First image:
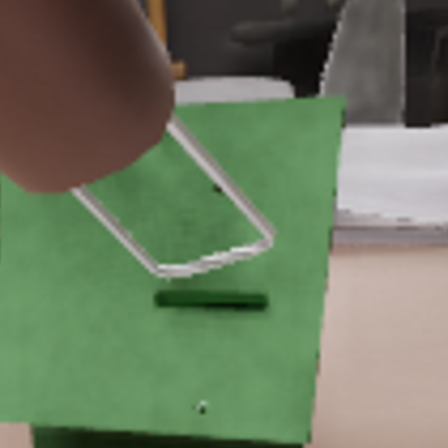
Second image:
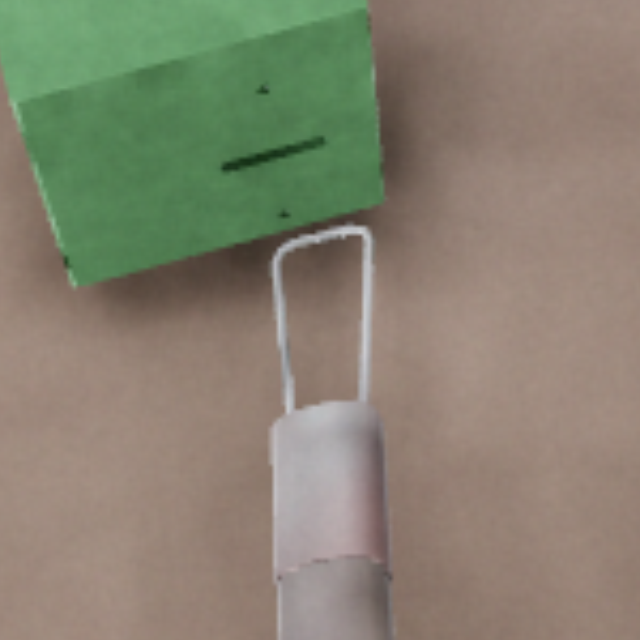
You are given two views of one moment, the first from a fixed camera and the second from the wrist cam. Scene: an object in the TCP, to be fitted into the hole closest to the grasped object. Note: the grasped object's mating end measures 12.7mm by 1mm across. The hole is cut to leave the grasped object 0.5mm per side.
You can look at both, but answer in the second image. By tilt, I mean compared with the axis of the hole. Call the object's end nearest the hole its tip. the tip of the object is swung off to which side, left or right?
right
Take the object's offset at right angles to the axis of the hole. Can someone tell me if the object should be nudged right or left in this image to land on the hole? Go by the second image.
It should be nudged left.
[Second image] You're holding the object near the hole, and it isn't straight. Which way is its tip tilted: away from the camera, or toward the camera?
away
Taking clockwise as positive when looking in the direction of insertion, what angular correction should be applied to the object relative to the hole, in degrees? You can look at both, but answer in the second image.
14°
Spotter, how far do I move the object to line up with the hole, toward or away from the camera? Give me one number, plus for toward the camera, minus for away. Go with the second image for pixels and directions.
-1.8 mm
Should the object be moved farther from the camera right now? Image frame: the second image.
Yes
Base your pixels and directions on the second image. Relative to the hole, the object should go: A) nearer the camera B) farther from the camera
B
